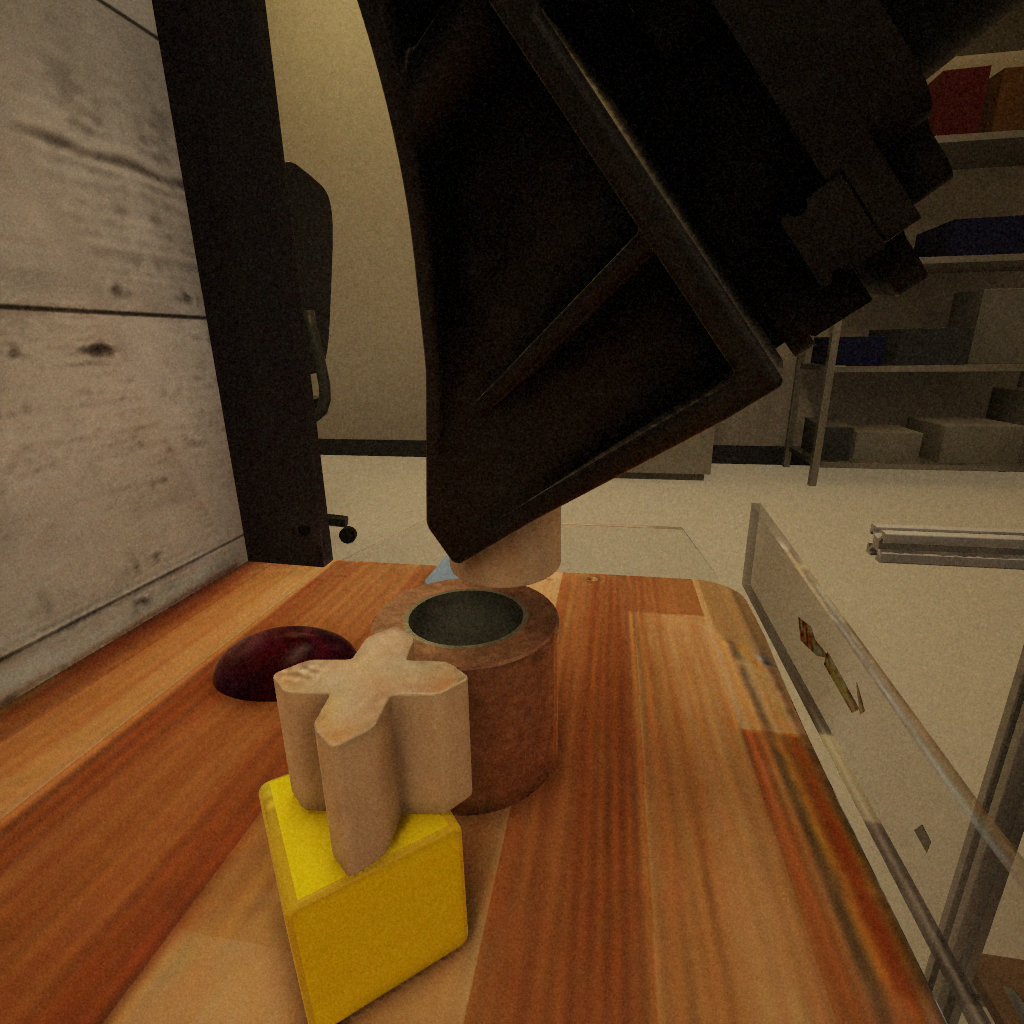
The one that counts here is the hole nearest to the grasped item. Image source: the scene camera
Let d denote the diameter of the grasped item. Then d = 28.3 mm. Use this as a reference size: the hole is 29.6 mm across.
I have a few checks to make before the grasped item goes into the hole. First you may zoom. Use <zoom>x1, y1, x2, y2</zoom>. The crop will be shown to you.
<zoom>310, 350, 690, 730</zoom>
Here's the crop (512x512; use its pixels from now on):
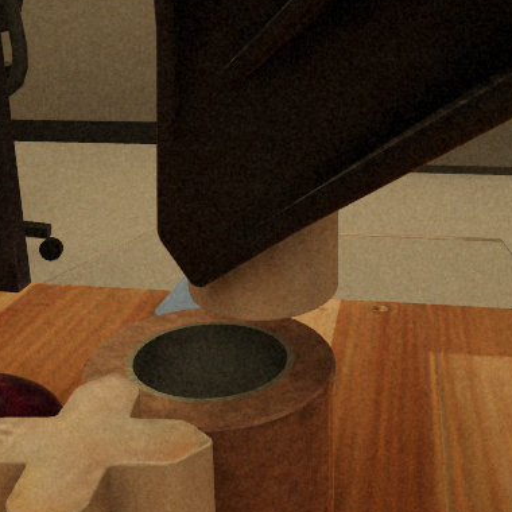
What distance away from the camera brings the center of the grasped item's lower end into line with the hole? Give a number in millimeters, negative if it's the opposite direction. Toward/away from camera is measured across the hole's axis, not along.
-1.2
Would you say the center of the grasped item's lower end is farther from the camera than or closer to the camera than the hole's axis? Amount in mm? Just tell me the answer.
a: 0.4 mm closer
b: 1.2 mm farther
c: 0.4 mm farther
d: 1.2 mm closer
b
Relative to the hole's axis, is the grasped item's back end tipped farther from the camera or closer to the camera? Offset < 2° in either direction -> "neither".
closer
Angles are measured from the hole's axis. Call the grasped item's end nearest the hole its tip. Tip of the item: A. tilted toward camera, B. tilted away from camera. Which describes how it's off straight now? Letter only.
B
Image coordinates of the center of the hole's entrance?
(210, 357)
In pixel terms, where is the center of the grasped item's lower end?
(263, 285)
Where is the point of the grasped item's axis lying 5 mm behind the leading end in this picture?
(262, 261)
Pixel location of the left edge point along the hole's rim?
(133, 360)
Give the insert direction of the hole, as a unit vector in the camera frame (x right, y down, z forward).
[0.01, 0.95, 0.30]
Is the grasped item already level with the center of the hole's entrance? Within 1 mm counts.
no
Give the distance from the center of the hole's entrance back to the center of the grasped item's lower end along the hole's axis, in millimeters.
14.1
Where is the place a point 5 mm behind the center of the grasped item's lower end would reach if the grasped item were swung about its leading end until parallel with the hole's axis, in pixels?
(263, 260)
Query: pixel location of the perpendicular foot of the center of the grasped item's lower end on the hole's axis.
(207, 289)
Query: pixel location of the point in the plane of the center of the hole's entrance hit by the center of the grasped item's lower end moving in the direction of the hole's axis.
(264, 352)
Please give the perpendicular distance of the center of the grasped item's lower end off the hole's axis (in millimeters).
10.7
